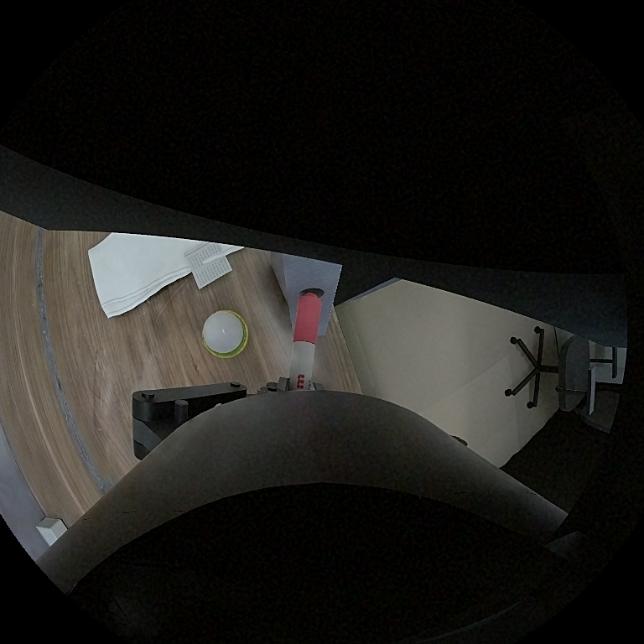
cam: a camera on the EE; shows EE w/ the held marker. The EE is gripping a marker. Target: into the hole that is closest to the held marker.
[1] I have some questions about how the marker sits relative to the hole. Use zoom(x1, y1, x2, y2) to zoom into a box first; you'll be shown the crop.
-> zoom(250, 270, 370, 390)
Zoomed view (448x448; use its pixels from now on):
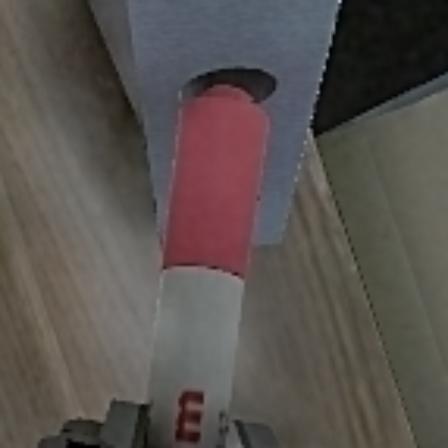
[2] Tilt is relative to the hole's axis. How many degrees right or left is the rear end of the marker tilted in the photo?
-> 14° left.
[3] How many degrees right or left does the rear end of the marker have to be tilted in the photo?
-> 14° right.
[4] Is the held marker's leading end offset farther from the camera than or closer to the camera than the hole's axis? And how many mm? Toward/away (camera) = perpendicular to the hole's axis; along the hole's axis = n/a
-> Closer, 4.3 mm
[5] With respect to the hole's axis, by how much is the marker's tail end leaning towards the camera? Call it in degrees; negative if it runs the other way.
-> 1
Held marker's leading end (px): (227, 95)
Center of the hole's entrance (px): (228, 90)
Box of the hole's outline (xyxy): [178, 67, 277, 112]
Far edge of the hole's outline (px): (231, 111)
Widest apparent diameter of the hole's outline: 99 px
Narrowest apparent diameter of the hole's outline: 43 px
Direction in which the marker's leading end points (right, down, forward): [0.11, -0.93, 0.34]
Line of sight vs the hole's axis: 64 degrees
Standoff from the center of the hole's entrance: 3.1 mm
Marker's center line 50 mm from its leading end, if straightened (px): (261, 336)
